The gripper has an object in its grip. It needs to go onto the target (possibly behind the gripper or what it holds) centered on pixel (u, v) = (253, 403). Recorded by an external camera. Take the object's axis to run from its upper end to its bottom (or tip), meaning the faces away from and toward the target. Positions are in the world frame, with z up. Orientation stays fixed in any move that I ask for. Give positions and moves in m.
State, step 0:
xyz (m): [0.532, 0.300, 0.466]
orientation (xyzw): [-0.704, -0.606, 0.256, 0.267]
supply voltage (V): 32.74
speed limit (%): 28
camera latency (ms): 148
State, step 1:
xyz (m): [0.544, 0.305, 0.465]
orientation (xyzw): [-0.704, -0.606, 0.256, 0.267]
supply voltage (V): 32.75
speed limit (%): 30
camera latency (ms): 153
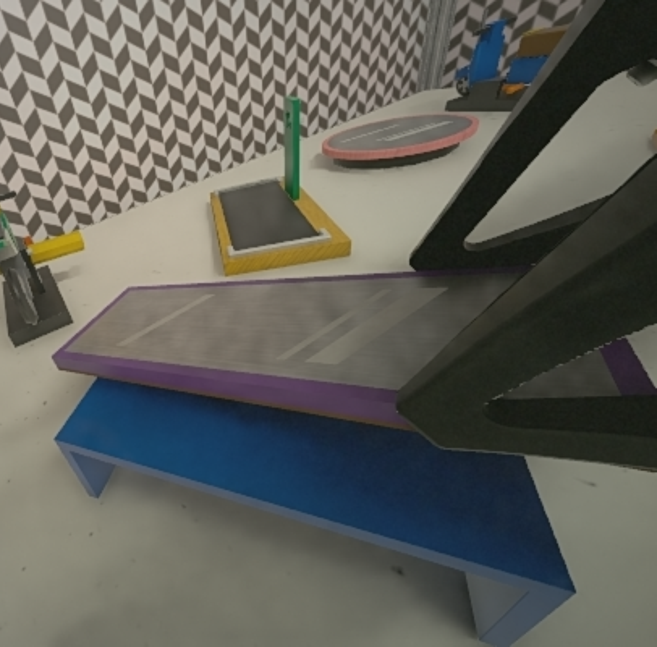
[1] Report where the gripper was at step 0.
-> [0.532, 0.300, 0.466]
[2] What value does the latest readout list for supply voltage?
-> 32.75 V
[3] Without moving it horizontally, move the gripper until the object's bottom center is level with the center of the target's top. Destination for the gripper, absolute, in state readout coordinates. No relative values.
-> [0.544, 0.305, 0.450]
